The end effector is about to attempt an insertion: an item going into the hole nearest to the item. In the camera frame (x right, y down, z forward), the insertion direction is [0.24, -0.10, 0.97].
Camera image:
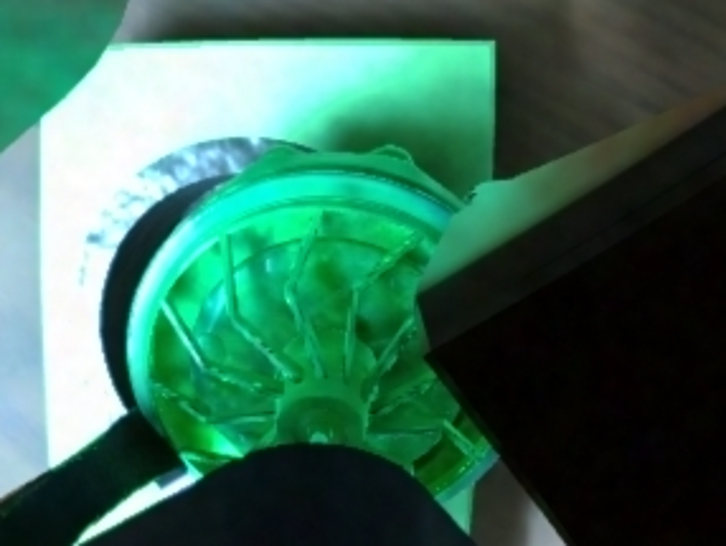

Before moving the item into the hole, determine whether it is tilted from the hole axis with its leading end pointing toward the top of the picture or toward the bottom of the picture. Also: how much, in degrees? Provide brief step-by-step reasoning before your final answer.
Leading end at (337, 301)
30 mm back along its center line: (322, 411)
If it were straight, that would be at (287, 347)
The difference has a component of 64.5 px toward the bottom of the picture
At about 8.5 px/mm, that's 64.5 / 8.5 = 7.6 mm
Its tail end leans asin(7.6 / 30) = 15° that way, so its leading end points toward the top of the picture
Final answer: 15 deg up

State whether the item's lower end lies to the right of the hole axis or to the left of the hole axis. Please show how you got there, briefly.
Leading end at (337, 301), hole at (245, 336)
Gap along the axis ≈ 7.3 mm
Pushed straight in, it lands at (345, 292)
Its miss has a component of 100.6 px to the right
Scale that way ≈ 6.19 px/mm
Offset = 100.6 / 6.19 = 16.3 mm
Final answer: right

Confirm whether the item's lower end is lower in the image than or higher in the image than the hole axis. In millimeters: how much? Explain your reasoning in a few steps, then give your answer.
Leading end at (337, 301), hole at (245, 336)
Gap along the axis ≈ 7.3 mm
Pushed straight in, it lands at (345, 292)
Its miss has a component of 49.0 px toward the top of the picture
Scale that way ≈ 6.23 px/mm
Offset = 49.0 / 6.23 = 7.9 mm
Final answer: 7.9 mm higher

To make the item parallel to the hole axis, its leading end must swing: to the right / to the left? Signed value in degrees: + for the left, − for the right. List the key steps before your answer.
Leading end at (337, 301)
30 mm back along its center line: (322, 411)
If it were straight, that would be at (287, 347)
The difference has a component of 32.7 px to the right
At about 8.67 px/mm, that's 32.7 / 8.67 = 3.8 mm
Its tail end leans asin(3.8 / 30) = 7° that way, so its leading end points to the left
Final answer: -7

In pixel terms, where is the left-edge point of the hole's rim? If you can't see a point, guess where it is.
(98, 327)

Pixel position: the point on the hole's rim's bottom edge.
(247, 487)

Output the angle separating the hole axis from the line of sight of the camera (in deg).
21

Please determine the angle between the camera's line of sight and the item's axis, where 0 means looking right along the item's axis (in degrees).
25

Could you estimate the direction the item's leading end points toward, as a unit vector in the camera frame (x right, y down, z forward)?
[0.11, -0.35, 0.93]
